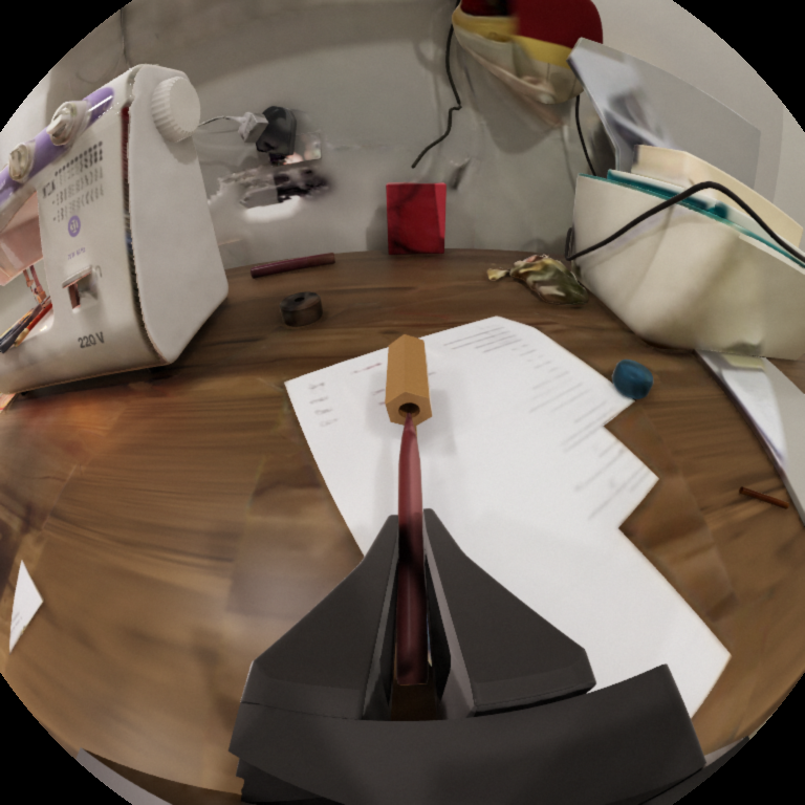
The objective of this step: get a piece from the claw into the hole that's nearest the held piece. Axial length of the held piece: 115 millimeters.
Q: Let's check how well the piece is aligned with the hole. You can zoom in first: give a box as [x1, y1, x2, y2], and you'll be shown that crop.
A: [360, 370, 470, 480]
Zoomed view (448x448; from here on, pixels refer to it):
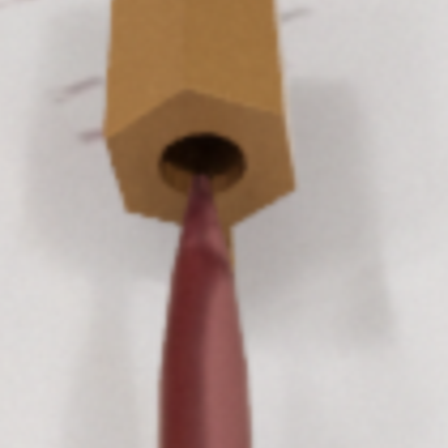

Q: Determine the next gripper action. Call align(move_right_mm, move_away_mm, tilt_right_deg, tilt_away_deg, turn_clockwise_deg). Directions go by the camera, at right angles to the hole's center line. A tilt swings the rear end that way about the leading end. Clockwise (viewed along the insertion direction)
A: align(0.2, 0.3, 0, 0, 0)
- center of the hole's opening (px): (202, 165)
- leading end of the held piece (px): (200, 176)
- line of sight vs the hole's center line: 43.1°
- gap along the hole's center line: 2.2 mm
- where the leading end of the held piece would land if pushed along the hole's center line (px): (200, 163)
